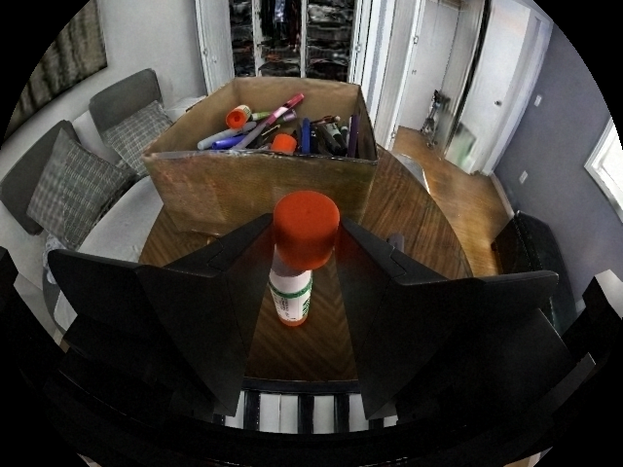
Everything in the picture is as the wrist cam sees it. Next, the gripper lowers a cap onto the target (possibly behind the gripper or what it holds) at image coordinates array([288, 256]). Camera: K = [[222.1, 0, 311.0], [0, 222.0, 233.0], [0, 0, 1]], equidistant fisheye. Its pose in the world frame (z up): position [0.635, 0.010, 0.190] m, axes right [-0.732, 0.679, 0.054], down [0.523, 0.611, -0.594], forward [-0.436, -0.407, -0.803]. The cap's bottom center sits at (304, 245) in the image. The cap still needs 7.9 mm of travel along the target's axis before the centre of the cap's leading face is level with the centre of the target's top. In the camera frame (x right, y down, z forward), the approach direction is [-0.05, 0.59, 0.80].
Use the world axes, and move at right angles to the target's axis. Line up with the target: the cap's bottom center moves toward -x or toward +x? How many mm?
+x, 6.3 mm

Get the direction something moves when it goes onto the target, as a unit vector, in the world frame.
[0.00, 0.00, -1.00]

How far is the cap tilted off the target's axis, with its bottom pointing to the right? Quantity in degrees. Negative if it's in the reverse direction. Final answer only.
0

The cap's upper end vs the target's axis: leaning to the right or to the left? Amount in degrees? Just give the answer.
0°

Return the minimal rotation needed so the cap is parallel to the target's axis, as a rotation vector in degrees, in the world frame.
[0, 1, 0]

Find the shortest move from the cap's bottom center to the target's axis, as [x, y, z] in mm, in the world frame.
[6.3, -4.1, 0.0]

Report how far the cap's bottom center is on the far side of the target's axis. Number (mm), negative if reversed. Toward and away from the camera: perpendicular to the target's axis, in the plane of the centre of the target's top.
+0.9

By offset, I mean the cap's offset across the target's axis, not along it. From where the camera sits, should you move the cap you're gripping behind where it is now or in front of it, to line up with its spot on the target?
In front

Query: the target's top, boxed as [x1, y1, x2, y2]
[265, 237, 312, 277]

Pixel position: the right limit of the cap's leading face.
(332, 245)

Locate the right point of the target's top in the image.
(312, 256)

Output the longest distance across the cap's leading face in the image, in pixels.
56 px

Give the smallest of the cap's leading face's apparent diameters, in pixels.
47 px

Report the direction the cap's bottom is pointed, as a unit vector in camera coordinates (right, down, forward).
[-0.06, 0.60, 0.80]

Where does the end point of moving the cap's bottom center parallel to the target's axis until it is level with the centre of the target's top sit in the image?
(304, 254)
